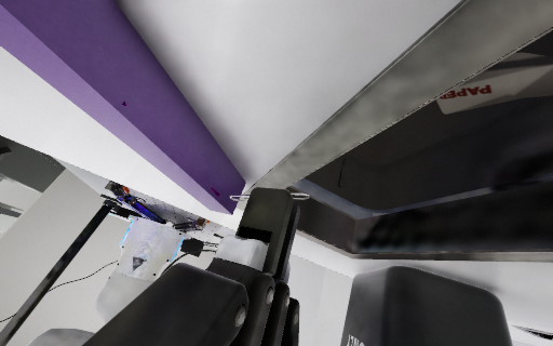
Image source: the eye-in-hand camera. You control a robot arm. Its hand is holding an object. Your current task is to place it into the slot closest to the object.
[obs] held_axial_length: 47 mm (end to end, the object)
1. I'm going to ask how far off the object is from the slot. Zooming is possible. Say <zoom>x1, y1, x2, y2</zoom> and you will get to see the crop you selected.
<zoom>190, 150, 300, 260</zoom>
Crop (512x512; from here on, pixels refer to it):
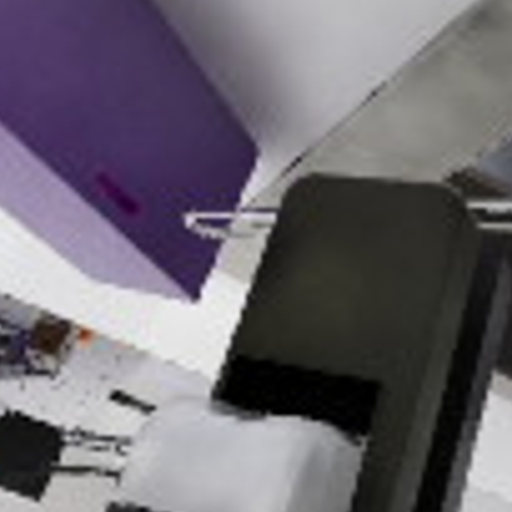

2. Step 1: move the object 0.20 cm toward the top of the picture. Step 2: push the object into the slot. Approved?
Not yet. Tilt the object's back end 10° toward the bottom of the picture, pivoting on its leading end. Then make that move, and push it straight in.

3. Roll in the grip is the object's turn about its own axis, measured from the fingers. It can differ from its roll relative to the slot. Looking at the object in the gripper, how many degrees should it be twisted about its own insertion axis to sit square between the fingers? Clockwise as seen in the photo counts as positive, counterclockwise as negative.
10°

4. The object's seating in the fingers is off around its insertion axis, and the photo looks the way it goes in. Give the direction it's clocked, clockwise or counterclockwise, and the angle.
counterclockwise, 10°

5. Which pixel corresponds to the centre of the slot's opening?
(118, 196)

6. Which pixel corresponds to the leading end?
(187, 225)

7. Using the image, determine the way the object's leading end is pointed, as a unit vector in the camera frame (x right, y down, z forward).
[-0.93, 0.06, 0.35]

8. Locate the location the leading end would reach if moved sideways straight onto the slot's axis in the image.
(190, 209)

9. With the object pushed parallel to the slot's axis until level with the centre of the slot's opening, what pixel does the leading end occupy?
(115, 211)

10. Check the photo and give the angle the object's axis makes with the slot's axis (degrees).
10°

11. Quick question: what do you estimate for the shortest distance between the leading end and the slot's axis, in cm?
0.20 cm
